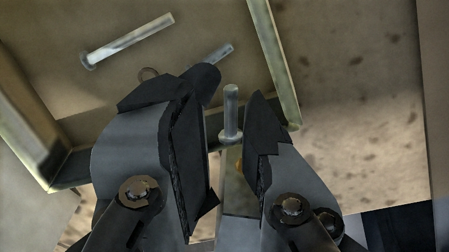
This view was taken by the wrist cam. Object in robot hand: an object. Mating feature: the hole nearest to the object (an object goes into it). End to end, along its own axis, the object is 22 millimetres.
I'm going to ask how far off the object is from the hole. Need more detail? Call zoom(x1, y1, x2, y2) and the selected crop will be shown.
zoom(150, 40, 290, 180)
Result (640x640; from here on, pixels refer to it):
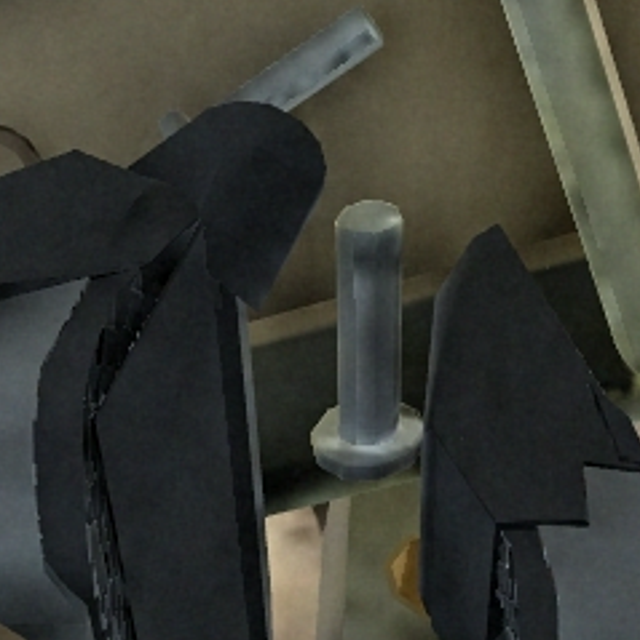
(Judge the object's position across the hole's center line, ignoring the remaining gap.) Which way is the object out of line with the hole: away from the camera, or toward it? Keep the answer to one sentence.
It is out of line away from the camera.
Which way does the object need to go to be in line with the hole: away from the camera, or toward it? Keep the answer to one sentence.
It needs to go toward the camera.
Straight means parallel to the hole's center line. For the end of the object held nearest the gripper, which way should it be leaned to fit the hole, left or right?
right
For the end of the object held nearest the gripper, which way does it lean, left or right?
left
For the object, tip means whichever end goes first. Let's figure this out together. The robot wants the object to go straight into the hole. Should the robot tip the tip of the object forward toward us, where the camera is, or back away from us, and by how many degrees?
Forward toward us, 7 degrees.
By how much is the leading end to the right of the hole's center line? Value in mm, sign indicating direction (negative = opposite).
-10
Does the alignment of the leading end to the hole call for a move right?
yes
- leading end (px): x=369, y=446
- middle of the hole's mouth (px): x=462, y=575
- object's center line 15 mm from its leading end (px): x=369, y=300
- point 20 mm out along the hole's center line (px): x=508, y=384
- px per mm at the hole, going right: 11.6
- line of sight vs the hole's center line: 51°
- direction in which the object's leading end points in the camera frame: [0.01, 0.78, 0.63]
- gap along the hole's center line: 11 mm
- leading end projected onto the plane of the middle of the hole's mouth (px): x=350, y=543
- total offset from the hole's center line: 10 mm
